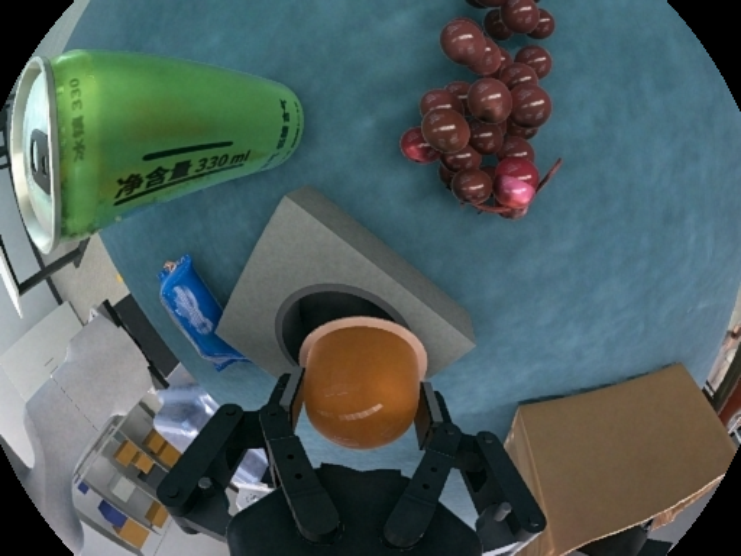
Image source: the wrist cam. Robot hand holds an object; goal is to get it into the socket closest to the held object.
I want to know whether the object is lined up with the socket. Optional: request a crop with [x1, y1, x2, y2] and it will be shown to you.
[230, 200, 520, 490]
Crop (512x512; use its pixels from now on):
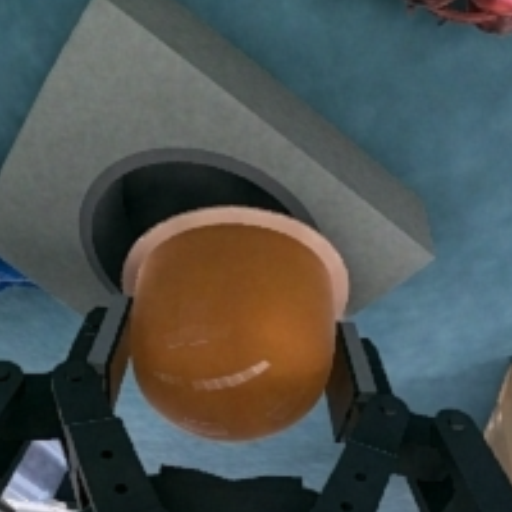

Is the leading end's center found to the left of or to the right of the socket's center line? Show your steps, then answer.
Leading end at (234, 294), socket at (197, 261)
Gap along the axis ≈ 9.9 mm
Pushed straight in, it lands at (239, 276)
Its miss has a component of 45.3 px to the right
Scale that way ≈ 2.7 px/mm
Offset = 45.3 / 2.7 = 16.8 mm
Answer: Right

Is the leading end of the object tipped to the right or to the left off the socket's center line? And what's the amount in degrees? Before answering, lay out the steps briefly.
Leading end at (234, 294)
50 mm back along its center line: (228, 417)
If it were straight, that would be at (202, 412)
The difference has a component of 25.9 px to the right
At about 3.46 px/mm, that's 25.9 / 3.46 = 7.5 mm
Its back end leans asin(7.5 / 50) = 9° that way, so its leading end points to the left
Answer: Left, 9°
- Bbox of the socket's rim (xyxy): [91, 161, 312, 335]
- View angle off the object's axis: 48°
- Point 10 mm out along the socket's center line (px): (190, 279)
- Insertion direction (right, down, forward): [0.17, -0.46, 0.87]
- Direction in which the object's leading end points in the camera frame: [0.02, -0.49, 0.87]
